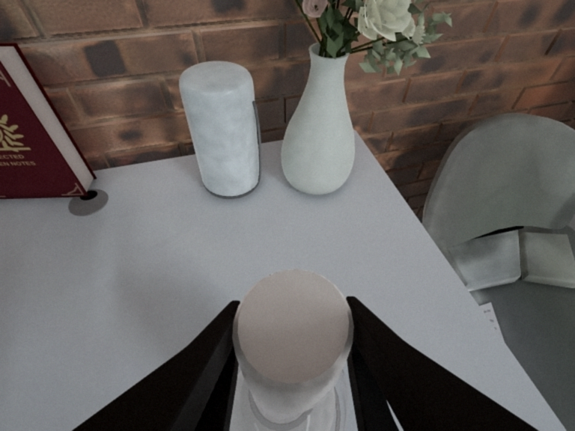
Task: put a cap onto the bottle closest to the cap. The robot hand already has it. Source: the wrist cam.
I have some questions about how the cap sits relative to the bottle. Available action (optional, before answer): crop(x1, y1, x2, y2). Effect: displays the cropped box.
crop(200, 231, 400, 431)
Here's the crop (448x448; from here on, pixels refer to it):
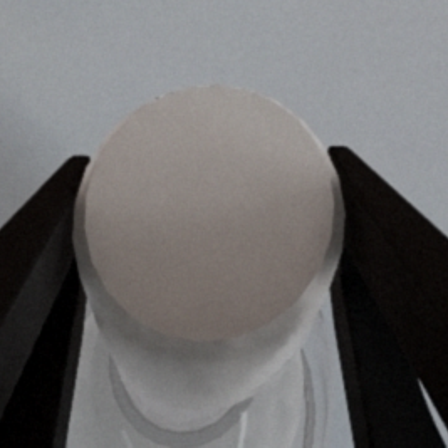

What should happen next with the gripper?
Shift the cap 2.9 mm left and 3.8 mm up in the image. Then slide it straight on.

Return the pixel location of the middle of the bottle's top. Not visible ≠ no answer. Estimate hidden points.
[186, 321]

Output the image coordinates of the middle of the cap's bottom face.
[206, 273]

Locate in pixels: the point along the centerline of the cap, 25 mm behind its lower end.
[208, 213]

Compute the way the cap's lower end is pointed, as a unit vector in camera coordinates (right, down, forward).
[0.00, 0.65, 0.76]

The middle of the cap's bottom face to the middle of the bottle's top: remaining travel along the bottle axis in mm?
Unclear from nearly end-on: roughly 35 to 53 mm. A look from the side would settle it.

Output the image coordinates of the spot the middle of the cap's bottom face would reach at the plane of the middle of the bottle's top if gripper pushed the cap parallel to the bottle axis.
[200, 341]
